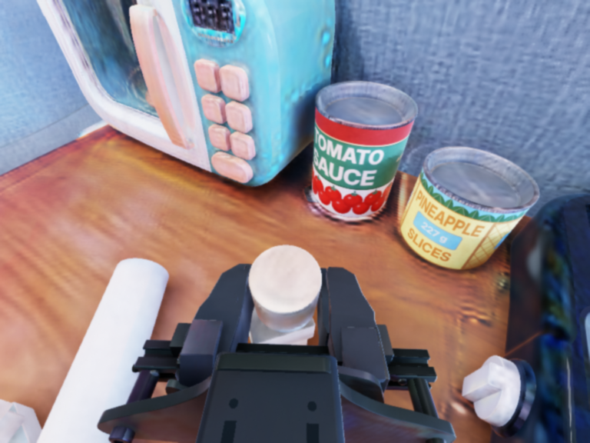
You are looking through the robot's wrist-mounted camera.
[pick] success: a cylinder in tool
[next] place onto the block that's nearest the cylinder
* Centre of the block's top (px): [276, 307]
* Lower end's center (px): [285, 301]
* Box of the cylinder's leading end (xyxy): [255, 272, 316, 332]
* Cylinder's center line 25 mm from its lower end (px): [285, 280]
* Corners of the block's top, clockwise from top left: [240, 291], [296, 275], [316, 325], [253, 345]
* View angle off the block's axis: 27°
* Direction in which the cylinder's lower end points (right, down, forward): [-0.02, 0.56, 0.83]
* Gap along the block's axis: 7.3 mm
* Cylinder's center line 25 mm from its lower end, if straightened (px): [285, 272]
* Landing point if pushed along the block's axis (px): [285, 308]
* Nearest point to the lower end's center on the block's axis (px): [276, 300]

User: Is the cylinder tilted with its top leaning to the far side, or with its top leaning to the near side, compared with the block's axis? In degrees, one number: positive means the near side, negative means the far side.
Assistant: 9

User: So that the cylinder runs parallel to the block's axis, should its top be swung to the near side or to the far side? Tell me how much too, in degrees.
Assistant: Far side, 9°

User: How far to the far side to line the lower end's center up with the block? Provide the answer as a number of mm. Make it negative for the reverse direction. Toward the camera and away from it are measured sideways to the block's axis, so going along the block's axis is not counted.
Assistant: 0.5

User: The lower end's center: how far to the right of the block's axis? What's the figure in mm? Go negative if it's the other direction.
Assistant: 4.5

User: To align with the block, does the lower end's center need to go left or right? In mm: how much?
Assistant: Left, 4.5 mm
